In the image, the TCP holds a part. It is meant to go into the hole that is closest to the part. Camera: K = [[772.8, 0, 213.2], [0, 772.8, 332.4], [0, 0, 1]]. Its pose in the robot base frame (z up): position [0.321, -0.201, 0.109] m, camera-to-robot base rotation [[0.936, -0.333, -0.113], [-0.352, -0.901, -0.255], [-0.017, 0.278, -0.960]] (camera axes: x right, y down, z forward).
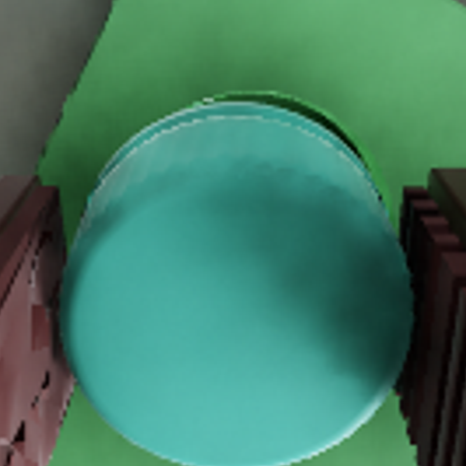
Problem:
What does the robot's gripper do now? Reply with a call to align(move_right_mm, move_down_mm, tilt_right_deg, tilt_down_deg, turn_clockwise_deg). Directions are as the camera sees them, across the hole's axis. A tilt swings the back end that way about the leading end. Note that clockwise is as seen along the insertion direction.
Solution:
align(2.3, -0.2, 0, -14, 0)

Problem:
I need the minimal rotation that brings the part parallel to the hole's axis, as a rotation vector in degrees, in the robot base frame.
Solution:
[-13, 5, 0]

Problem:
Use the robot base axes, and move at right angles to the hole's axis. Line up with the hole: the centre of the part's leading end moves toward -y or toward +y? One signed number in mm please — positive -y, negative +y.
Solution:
0.6

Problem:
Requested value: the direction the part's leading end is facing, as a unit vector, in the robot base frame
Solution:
[0.08, 0.22, -0.97]

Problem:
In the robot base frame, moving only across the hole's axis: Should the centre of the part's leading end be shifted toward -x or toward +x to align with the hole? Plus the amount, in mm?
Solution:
+x, 2.2 mm

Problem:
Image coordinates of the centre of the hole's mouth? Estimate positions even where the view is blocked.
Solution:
(252, 240)

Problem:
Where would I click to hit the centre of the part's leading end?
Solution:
(233, 258)

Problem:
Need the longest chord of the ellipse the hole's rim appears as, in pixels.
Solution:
287 px

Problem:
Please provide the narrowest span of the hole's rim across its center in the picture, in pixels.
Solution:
282 px

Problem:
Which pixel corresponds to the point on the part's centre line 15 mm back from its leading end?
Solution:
(235, 326)

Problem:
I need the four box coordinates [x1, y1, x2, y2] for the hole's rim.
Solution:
[110, 91, 395, 375]

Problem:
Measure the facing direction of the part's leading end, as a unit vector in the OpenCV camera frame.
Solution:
[0.01, -0.50, 0.87]

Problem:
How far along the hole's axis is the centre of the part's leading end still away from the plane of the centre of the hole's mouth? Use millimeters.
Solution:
Can't tell exactly from nearly end-on: about 6 to 17 mm. A side view would settle it.

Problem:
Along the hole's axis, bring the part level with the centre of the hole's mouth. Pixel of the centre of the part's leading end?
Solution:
(233, 242)
